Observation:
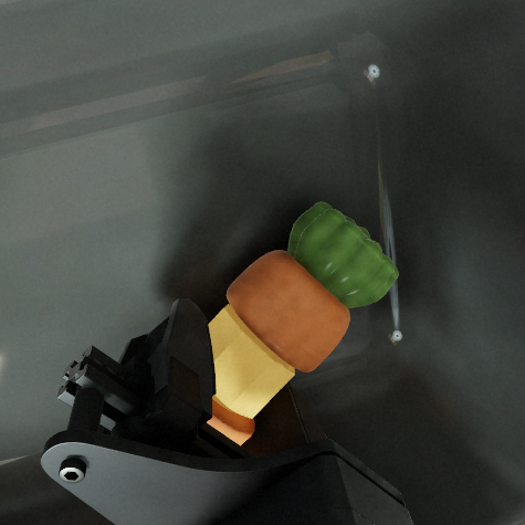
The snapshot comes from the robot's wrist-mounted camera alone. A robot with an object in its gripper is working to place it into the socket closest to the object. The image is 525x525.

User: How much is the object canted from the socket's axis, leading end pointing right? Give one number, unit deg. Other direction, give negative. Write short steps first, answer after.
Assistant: Leading end at [260, 337]
10 mm back along its center line: [238, 360]
If it were straight, that would be at [238, 360]
The difference has a component of 0.3 px right
At about 3.28 px/mm, that's 0.3 / 3.28 = 0.1 mm
Its rear end leans asin(0.1 / 10) = 1° that way, so its leading end points left
Answer: -1

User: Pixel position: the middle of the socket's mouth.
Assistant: [265, 333]

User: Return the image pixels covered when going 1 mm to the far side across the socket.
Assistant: 0.5

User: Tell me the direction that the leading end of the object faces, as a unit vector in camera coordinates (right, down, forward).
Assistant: [0.67, -0.74, -0.12]

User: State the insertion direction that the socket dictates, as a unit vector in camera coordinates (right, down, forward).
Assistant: [0.67, -0.73, -0.13]

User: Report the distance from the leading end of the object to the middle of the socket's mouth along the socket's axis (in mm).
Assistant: 1.7

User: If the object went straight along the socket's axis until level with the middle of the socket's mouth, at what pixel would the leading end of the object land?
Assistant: [264, 333]

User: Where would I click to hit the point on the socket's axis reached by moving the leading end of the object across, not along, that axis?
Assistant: [261, 337]
